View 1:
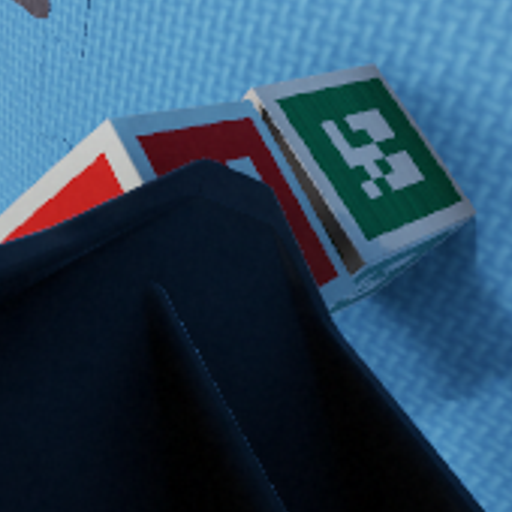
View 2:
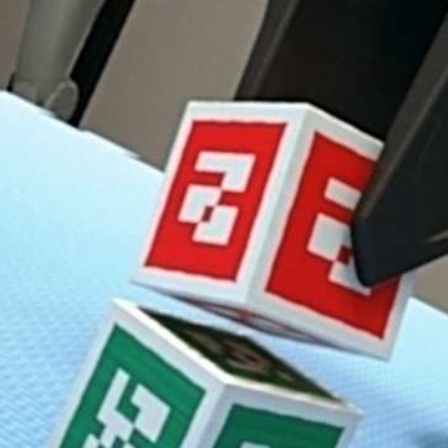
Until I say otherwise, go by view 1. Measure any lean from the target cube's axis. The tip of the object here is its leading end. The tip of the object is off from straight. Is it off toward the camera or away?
away
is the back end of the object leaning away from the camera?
no
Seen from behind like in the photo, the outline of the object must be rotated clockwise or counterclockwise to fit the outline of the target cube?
counterclockwise
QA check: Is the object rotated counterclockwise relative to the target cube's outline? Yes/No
No
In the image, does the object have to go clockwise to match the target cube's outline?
No.
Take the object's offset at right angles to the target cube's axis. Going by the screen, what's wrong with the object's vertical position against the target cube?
It's low
